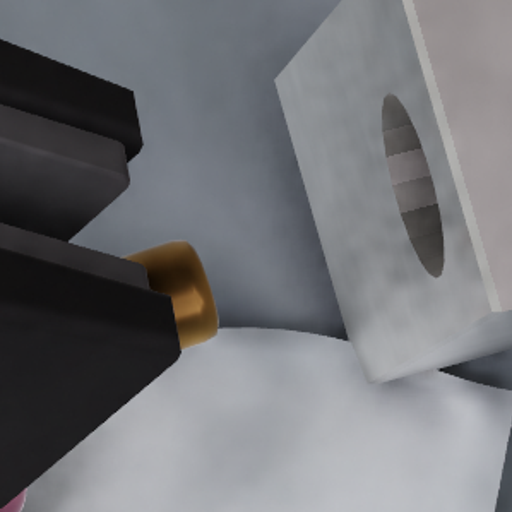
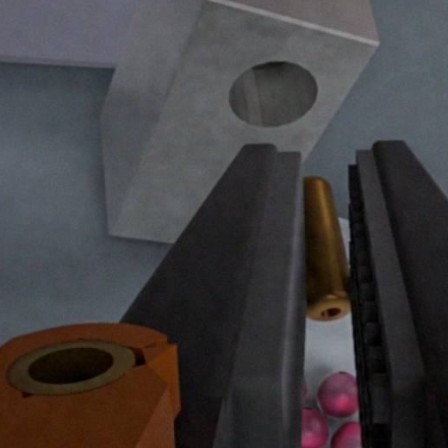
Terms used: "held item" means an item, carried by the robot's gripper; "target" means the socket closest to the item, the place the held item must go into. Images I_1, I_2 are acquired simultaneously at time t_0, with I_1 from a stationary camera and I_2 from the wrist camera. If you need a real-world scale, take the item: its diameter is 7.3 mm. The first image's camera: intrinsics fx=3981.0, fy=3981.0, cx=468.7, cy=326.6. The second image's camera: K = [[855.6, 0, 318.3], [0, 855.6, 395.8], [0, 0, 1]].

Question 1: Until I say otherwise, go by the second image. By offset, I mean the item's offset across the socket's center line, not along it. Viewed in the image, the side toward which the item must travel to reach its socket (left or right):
Left
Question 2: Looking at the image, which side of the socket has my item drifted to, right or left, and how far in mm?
Right, 2 mm
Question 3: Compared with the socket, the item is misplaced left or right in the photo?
Right
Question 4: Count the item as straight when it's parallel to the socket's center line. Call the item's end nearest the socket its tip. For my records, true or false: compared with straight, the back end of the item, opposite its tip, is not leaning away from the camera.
False
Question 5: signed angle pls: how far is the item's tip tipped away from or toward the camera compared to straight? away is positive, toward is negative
-4.3°
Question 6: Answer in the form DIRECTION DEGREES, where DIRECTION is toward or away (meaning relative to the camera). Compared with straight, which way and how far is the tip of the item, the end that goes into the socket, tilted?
toward 4.3
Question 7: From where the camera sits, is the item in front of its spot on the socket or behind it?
behind
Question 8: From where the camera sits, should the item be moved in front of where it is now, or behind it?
in front
